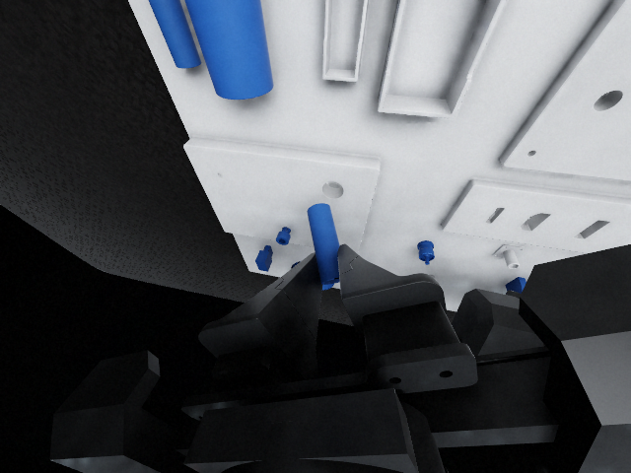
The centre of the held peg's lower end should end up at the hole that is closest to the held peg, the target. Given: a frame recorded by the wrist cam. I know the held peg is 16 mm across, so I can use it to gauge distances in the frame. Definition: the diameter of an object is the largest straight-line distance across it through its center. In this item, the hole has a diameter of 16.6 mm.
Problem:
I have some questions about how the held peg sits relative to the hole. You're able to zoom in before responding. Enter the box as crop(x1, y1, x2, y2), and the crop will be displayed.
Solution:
crop(210, 110, 410, 310)
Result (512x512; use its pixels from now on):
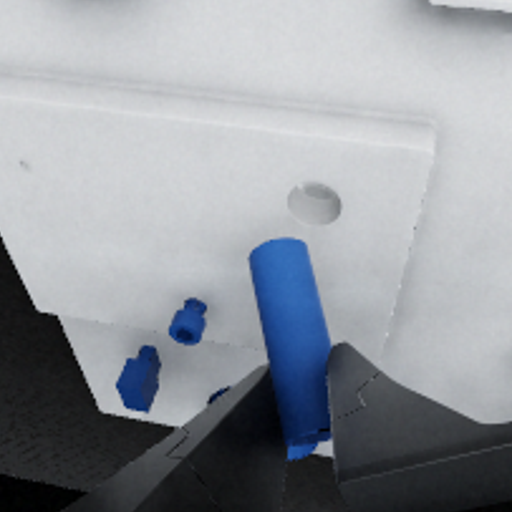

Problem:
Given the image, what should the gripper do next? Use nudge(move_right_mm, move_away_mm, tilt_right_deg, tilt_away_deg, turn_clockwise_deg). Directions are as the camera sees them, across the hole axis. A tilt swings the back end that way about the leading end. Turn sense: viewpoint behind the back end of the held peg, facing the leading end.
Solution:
nudge(6.4, 8.0, -25, -14, 0)

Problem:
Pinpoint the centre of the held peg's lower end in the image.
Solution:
[277, 252]

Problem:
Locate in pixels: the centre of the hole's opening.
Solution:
[313, 205]

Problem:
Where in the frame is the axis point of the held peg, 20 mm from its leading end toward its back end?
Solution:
[293, 322]

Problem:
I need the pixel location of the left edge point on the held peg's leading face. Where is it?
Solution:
[247, 256]

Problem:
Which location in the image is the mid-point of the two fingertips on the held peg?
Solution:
[312, 363]

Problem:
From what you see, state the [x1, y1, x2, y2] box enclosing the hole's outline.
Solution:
[287, 182, 341, 226]

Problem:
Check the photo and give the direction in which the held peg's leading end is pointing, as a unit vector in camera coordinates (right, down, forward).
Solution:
[-0.19, -0.91, 0.36]

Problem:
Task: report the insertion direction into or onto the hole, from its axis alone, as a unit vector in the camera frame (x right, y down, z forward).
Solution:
[0.21, -0.76, 0.61]

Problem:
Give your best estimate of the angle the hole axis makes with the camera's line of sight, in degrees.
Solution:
40 degrees

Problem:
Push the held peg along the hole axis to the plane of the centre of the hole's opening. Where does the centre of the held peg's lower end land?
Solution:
[298, 179]

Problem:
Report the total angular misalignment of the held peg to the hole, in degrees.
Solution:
29 degrees
